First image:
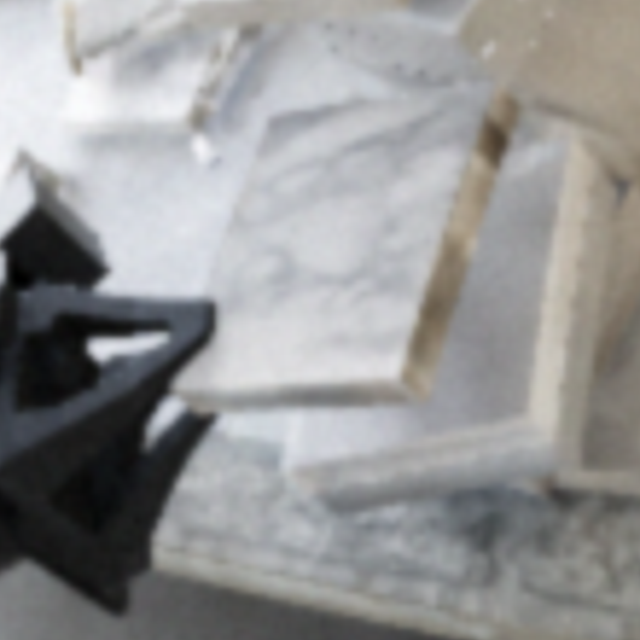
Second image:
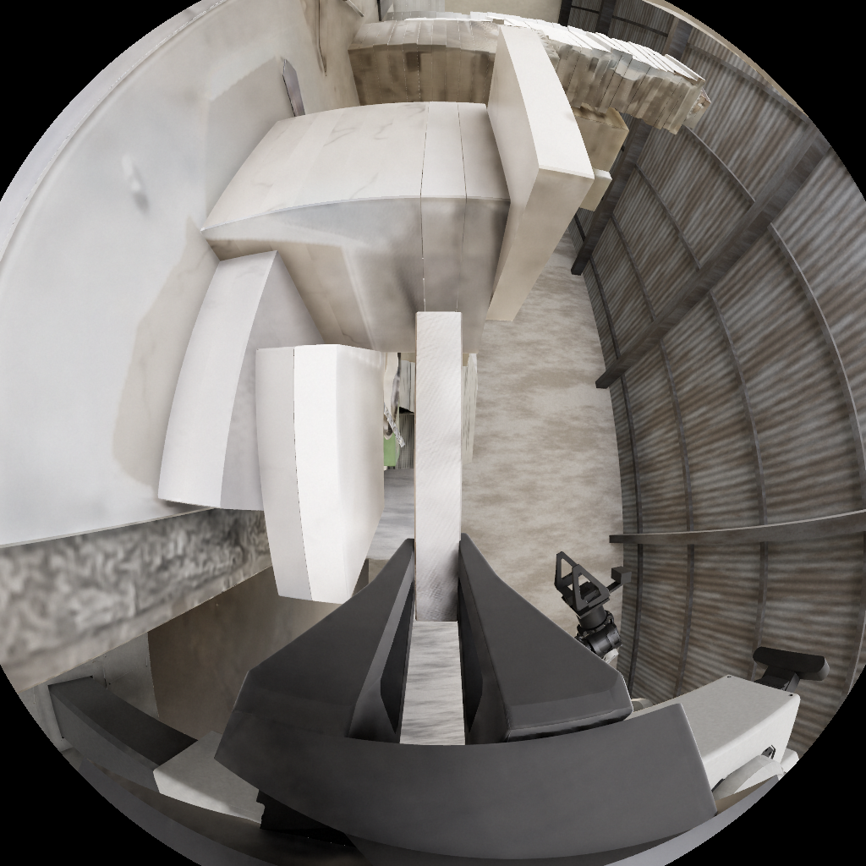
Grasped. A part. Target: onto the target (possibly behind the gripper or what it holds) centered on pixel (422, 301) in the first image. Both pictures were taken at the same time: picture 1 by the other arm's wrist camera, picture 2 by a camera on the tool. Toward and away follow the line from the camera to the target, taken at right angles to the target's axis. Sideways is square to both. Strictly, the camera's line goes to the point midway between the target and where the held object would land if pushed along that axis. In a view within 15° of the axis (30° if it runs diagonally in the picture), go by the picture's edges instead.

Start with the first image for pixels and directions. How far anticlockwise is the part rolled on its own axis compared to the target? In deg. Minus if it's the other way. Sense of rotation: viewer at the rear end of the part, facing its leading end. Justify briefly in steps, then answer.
Across its leading end, its midline runs from [305, 410] to [403, 124]
Matched to the target, that would run from [324, 407] to [384, 128]
So it's rolled about 10° clockwise
Answer: -10

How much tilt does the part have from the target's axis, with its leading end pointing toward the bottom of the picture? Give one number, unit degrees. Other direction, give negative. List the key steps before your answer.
Leading end at [353, 261]
10 mm back along its center line: [334, 242]
If it were straight, that would be at [334, 242]
The difference has a component of 0.0 px toward the top of the picture
At about 3.31 px/mm, that's 0.0 / 3.31 = 0.0 mm
Its rear end leans asin(0.0 / 10) = 0° that way
Answer: 0

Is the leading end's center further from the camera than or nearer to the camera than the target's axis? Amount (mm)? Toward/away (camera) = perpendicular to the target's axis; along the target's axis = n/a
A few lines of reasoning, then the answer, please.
The first image: leading end at [353, 261], target at [422, 301]
The second image: leading end at [423, 459], target at [367, 452]
Let g be the gap along the axis, d the offset away from the first image's camera, and s the offset downward in the first image
s ≈ 6.1 mm
In the first image it looks 24.2 mm out along the axis: 0.77 g + 0.64 d = 24.2
In the second image it looks 24.6 mm out along the axis: 0.98 g - 0.18 d - 0.1 s = 24.6
Solving: g = 26.8 mm, d = 5.6 mm
Answer: Further, 5.6 mm

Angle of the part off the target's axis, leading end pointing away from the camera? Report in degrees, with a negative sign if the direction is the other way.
-1

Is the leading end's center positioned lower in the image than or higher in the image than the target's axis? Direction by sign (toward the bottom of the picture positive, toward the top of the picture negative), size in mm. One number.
6.1

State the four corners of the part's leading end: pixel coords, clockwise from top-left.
[295, 139], [522, 107], [428, 404], [196, 415]

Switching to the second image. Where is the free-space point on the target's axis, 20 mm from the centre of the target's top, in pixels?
[409, 453]

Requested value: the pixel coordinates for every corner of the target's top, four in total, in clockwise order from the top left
[332, 335], [383, 352], [385, 506], [349, 606]

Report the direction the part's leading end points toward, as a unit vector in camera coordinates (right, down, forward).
[-1.00, -0.01, 0.02]

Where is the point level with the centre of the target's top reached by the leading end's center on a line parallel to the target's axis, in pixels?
[363, 458]

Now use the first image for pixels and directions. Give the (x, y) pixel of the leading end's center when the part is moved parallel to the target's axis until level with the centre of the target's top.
[401, 308]
